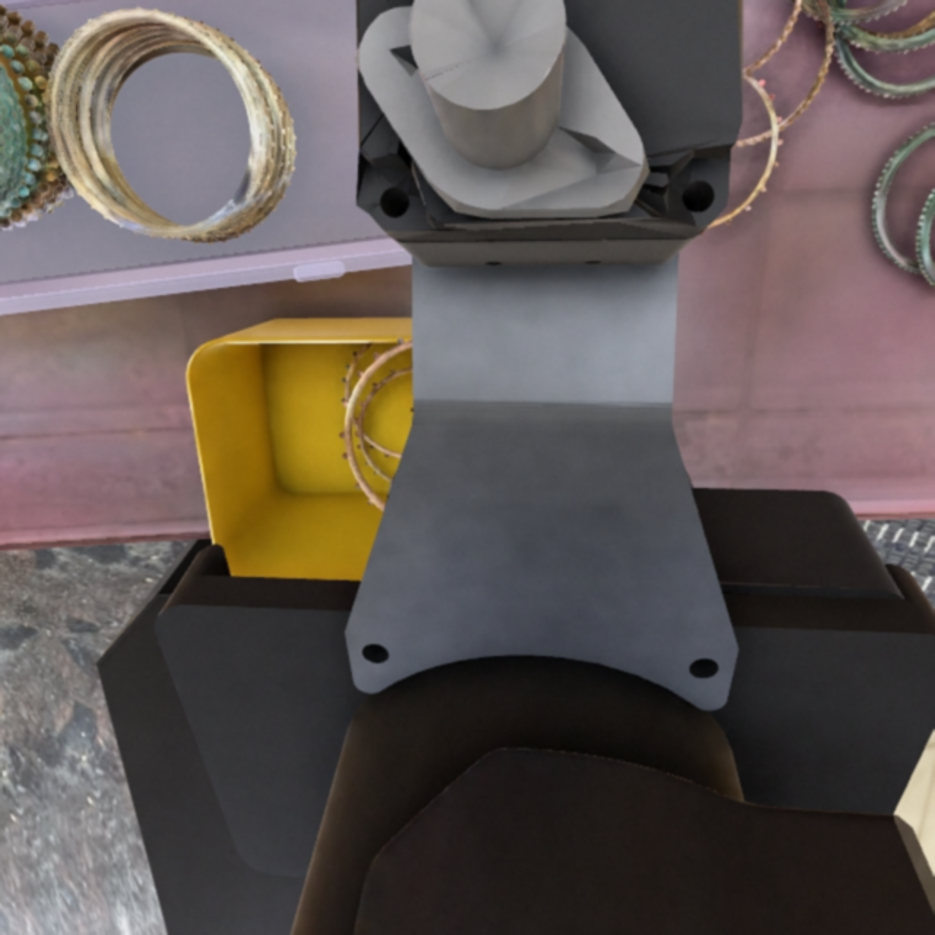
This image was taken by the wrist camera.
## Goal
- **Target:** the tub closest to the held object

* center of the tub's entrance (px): (399, 466)
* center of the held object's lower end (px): (444, 437)
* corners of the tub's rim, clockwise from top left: (186, 343), (600, 338), (587, 574), (221, 580)
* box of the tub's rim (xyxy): [186, 338, 600, 580]
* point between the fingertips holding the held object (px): (540, 434)
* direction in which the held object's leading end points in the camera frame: [0.13, -0.24, 0.96]
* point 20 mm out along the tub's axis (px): (395, 490)
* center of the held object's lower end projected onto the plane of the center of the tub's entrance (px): (444, 407)

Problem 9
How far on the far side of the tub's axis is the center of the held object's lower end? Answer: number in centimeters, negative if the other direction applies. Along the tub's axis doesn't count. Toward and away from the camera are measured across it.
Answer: -2.11

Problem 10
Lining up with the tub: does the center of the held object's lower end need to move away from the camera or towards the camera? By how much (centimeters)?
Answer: 2.11 cm away

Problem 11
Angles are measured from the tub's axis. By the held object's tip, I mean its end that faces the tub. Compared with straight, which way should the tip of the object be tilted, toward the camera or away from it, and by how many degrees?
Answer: Toward the camera, 6°

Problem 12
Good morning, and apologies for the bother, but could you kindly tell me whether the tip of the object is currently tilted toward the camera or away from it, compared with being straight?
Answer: Away

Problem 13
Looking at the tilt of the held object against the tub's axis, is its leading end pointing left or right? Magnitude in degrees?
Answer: 10° right
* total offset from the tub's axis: 2.42 cm
